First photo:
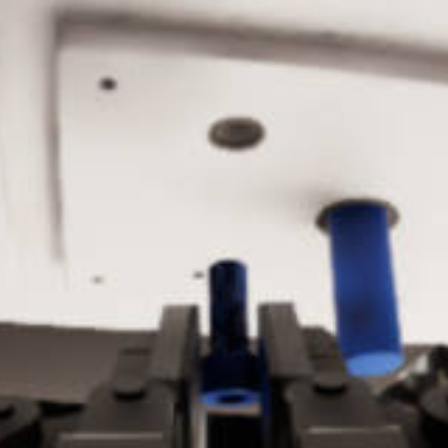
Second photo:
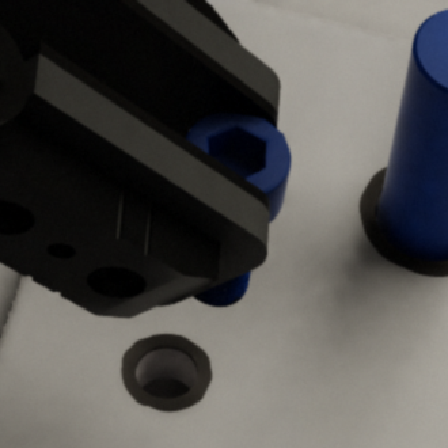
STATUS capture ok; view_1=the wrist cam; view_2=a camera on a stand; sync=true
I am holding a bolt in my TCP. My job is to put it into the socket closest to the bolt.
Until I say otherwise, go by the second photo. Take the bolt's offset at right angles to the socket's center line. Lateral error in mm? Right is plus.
6.0 mm
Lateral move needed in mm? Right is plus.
-6.0 mm
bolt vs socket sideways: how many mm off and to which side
6.0 mm, right
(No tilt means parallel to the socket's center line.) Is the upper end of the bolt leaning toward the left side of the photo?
No
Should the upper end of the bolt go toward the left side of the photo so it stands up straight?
Yes
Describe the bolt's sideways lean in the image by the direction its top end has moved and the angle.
Right, 3°
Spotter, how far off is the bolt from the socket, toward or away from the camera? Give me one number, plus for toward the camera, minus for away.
+2.7 mm
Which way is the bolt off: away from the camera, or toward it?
toward
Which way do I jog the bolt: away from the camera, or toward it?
away
